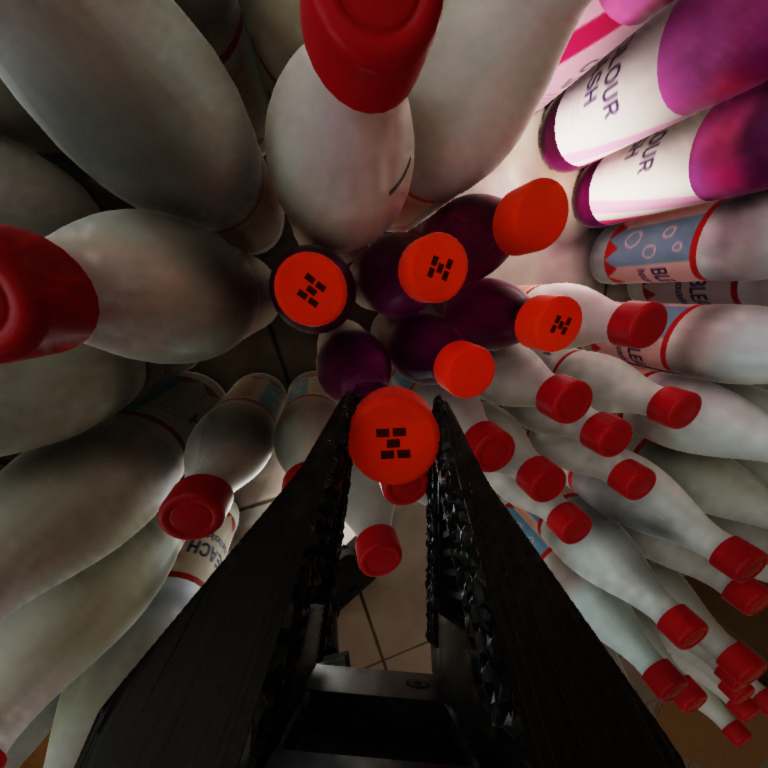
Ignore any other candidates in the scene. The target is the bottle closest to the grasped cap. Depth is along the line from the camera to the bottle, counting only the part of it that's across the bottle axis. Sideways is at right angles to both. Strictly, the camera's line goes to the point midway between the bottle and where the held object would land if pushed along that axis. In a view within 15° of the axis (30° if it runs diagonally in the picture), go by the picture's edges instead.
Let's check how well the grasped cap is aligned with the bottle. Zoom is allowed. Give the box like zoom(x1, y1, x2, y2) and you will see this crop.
zoom(300, 340, 480, 520)
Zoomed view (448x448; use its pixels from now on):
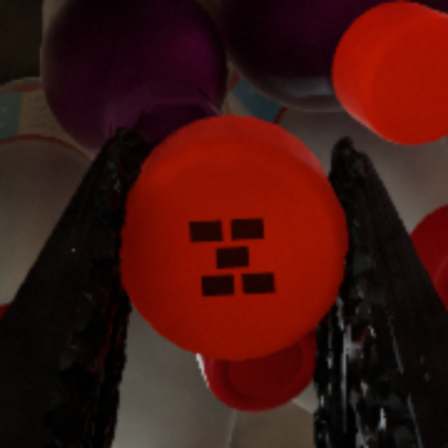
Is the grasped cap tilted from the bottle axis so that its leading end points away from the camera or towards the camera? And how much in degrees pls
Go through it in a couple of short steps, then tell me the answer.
Leading end at (231,216)
10 mm back along its center line: (231,240)
If it were straight, that would be at (250,251)
The difference has a component of 16.6 px towards the camera
At about 6.42 px/mm, that's 16.6 / 6.42 = 2.6 mm
Its tail end leans asin(2.6 / 10) = 15° that way, so its leading end points away from the camera
Final answer: away, 15°
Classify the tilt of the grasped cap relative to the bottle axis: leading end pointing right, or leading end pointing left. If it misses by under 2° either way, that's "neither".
right
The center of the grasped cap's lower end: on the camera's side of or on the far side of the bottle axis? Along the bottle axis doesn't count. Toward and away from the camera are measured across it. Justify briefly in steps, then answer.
Leading end at (231,216), bottle at (174,152)
Gap along the axis ≈ 38.0 mm
Pushed straight on, it lands at (182,128)
Its miss has a component of 17.8 px towards the camera
Scale that way ≈ 4.58 px/mm
Offset = 17.8 / 4.58 = 3.9 mm
Final answer: camera's side
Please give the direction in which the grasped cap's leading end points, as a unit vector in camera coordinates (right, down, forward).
[0.02, -0.15, 0.99]
